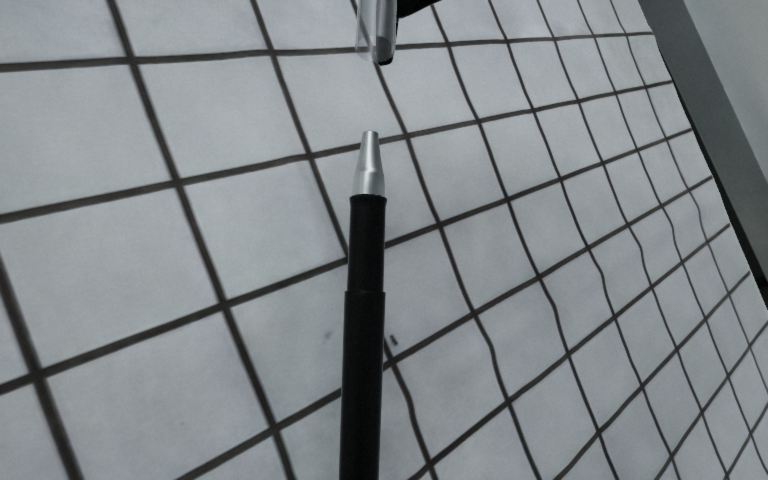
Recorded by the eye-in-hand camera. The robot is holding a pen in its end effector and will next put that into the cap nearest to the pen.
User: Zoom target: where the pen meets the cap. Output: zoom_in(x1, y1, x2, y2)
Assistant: zoom_in(190, 0, 530, 340)
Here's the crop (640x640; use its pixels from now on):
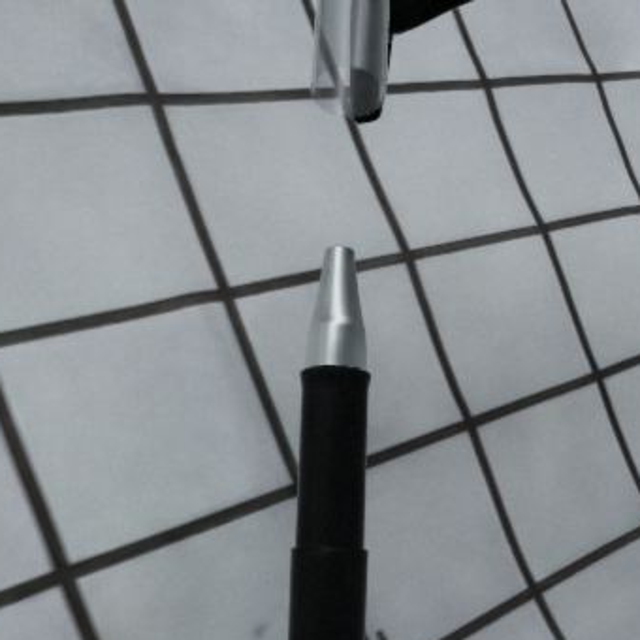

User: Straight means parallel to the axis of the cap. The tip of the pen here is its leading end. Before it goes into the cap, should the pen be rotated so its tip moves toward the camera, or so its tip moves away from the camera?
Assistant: It should be rotated so its tip moves away from the camera.

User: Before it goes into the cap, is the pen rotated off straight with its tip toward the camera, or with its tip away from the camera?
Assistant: It's rotated with its tip toward the camera.

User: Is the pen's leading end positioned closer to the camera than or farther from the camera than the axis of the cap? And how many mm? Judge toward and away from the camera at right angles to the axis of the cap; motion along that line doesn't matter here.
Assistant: farther, 2 mm

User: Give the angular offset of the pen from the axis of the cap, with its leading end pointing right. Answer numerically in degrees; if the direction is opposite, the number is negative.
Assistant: -1

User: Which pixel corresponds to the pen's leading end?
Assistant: (339, 248)

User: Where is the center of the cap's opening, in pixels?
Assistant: (348, 92)

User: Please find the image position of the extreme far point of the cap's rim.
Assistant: (346, 116)

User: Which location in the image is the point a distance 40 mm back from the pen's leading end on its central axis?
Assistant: (328, 576)

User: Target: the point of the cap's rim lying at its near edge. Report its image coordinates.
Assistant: (349, 68)

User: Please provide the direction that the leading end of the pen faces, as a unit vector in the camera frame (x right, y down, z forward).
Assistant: [0.03, -1.00, 0.07]

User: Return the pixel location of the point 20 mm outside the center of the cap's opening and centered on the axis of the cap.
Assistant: (341, 227)

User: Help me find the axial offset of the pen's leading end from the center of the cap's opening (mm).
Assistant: 22 mm

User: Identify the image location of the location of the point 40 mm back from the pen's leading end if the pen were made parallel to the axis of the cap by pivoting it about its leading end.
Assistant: (322, 569)

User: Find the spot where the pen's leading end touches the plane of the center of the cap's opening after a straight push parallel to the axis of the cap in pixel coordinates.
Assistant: (347, 101)
